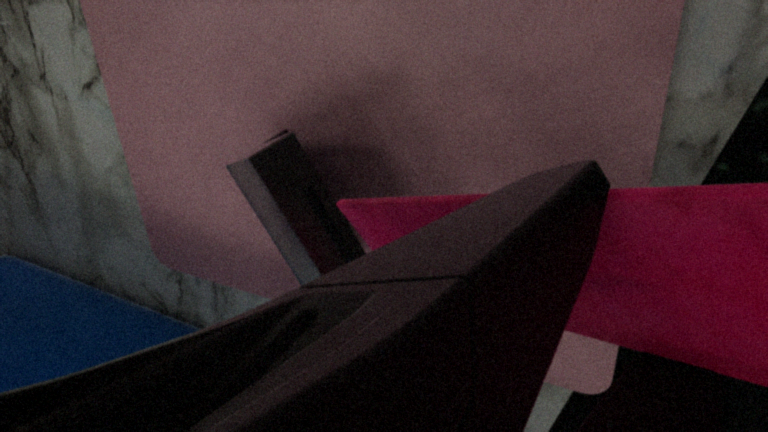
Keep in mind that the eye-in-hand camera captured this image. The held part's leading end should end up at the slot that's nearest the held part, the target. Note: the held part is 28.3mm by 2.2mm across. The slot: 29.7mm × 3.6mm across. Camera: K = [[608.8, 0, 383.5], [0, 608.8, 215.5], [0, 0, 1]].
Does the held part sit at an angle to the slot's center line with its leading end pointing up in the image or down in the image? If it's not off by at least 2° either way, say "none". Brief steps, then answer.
Leading end at (370, 242)
50 mm back along its center line: (468, 256)
If it were straight, that would be at (467, 259)
The difference has a component of 3.4 px up in the image
At about 5.34 px/mm, that's 3.4 / 5.34 = 0.6 mm
Its tail end leans asin(0.6 / 50) = 1° that way, so its leading end points down in the image
Final answer: none

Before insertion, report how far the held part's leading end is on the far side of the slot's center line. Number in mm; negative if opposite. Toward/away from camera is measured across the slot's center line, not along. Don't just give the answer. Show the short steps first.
Leading end at (370, 242), slot at (332, 230)
Gap along the axis ≈ 24.4 mm
Pushed straight in, it lands at (340, 237)
Its miss has a component of 9.5 px farther from the camera
Scale that way ≈ 3.18 px/mm
Offset = 9.5 / 3.18 = 3.0 mm
Final answer: 3.0

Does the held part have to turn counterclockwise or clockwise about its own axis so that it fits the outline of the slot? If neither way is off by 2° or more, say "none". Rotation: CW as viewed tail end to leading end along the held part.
Clockwise

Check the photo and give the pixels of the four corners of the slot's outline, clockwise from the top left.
(301, 190), (311, 184), (361, 267), (352, 274)

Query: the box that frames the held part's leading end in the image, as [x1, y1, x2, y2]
[334, 199, 403, 283]

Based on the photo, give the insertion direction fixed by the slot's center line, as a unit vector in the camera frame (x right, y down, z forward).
[-0.38, -0.02, 0.92]

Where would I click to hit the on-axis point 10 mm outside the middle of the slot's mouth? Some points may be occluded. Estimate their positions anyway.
(343, 231)
